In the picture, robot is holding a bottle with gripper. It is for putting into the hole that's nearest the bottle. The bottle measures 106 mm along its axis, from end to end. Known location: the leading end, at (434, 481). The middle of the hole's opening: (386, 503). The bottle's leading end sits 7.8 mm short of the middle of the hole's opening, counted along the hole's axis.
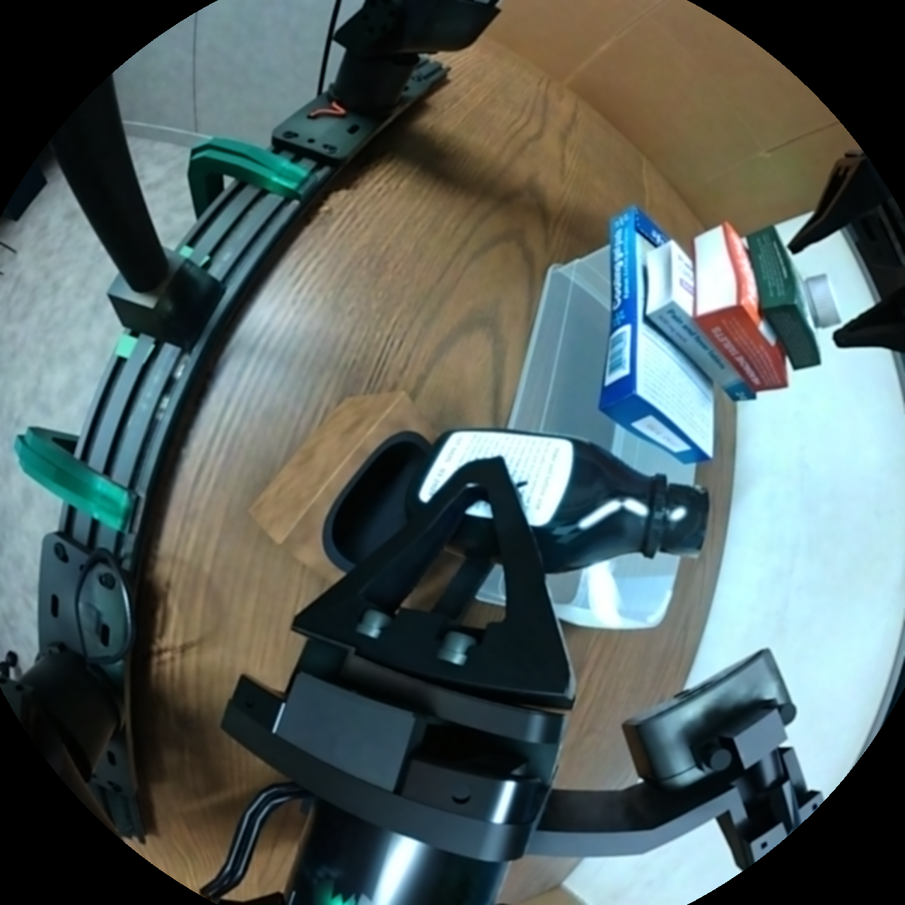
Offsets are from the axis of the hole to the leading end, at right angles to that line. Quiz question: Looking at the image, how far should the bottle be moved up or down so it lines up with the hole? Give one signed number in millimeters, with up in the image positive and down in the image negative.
-14 mm
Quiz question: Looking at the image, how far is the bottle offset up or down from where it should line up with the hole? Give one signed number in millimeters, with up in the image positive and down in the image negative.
+14 mm
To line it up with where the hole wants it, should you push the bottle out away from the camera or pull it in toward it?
Pull in
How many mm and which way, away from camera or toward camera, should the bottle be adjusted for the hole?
15 mm toward the camera.
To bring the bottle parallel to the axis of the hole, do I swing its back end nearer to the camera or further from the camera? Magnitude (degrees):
15 degrees nearer
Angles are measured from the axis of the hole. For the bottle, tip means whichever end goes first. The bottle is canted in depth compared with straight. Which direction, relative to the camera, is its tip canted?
Toward the camera
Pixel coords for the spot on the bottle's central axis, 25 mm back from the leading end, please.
(486, 490)
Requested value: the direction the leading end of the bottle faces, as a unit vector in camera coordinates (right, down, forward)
[-0.85, -0.10, 0.51]
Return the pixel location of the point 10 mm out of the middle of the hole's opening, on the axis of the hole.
(401, 508)
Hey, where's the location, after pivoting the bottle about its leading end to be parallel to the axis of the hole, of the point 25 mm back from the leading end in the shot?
(477, 490)
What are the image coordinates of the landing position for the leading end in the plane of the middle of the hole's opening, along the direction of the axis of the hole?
(422, 479)
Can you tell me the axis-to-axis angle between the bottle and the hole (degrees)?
15
